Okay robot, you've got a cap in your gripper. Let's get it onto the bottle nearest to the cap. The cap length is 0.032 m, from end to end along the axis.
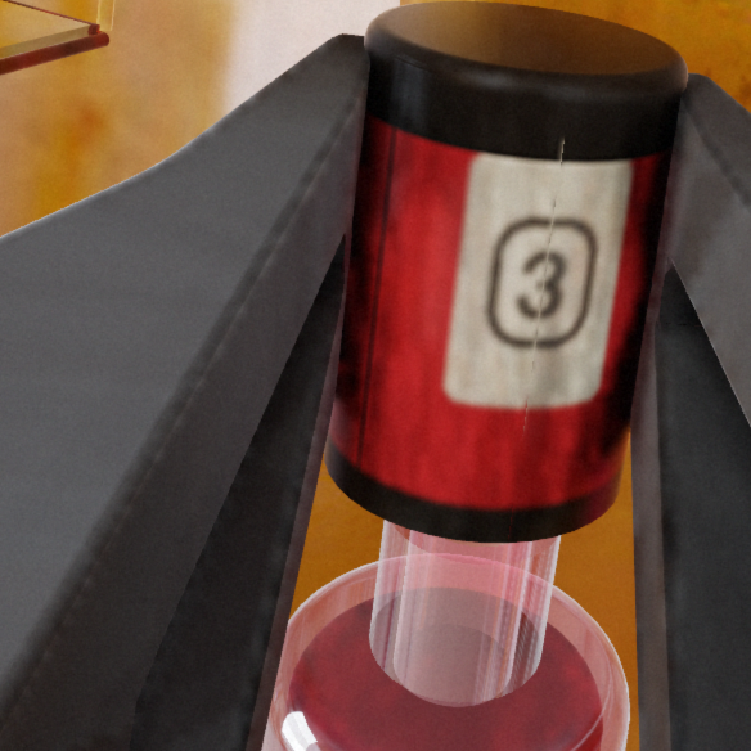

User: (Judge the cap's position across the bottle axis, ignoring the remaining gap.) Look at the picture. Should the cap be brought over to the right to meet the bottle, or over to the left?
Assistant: right
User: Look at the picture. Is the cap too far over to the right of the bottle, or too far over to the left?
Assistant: left
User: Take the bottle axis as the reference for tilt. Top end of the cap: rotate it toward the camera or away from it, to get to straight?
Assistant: Toward
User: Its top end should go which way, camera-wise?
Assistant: Toward the camera.
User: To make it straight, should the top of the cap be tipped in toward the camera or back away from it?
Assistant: It should be tipped 3.6 degrees in toward the camera.
